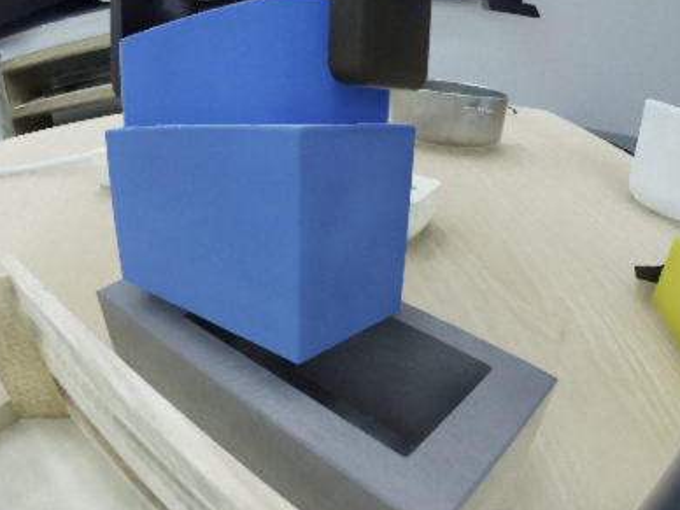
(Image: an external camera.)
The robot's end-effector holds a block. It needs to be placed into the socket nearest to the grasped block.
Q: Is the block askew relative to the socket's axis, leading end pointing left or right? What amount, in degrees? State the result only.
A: 2 degrees left

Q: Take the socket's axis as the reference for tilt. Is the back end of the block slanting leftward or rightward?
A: It slants rightward.

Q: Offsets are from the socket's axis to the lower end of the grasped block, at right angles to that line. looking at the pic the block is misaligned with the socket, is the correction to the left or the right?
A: to the right

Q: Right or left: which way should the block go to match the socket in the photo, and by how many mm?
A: Right, 17 mm

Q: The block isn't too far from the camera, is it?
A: Yes, it is.

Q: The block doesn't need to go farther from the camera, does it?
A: No, it doesn't.

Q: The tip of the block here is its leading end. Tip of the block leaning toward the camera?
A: Yes

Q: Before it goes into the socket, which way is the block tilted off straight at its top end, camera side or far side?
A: Far side

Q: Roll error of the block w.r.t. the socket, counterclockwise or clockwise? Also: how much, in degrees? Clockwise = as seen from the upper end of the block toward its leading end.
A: 1 degree counterclockwise
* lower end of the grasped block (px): [246, 289]
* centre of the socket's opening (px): [327, 337]
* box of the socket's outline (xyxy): [182, 265, 494, 458]
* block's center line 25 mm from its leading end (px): [241, 179]
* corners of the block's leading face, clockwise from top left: [121, 278], [216, 247], [401, 309], [298, 364]
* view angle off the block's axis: 68 degrees
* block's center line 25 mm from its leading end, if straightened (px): [235, 184]
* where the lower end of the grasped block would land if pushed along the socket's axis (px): [248, 312]
